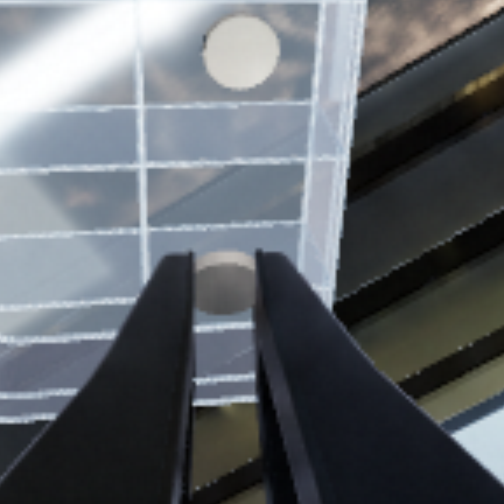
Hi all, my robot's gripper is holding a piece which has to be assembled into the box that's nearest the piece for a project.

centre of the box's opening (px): (244, 230)
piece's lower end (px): (223, 270)
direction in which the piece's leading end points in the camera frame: [-0.08, -0.67, 0.73]
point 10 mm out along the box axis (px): (254, 269)
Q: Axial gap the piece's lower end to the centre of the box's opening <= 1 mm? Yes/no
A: no
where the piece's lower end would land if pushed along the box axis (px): (218, 247)
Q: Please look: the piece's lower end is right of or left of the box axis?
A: left
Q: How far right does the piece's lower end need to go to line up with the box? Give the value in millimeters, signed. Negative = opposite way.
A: +4.5
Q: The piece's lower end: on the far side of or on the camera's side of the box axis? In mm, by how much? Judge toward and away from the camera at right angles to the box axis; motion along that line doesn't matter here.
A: far side, 2.0 mm
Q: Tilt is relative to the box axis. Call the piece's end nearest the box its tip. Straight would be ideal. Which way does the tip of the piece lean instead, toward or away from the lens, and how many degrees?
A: Toward the lens, 11°
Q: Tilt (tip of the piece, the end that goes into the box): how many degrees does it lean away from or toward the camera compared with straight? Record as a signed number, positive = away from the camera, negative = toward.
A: -11°
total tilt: 13°
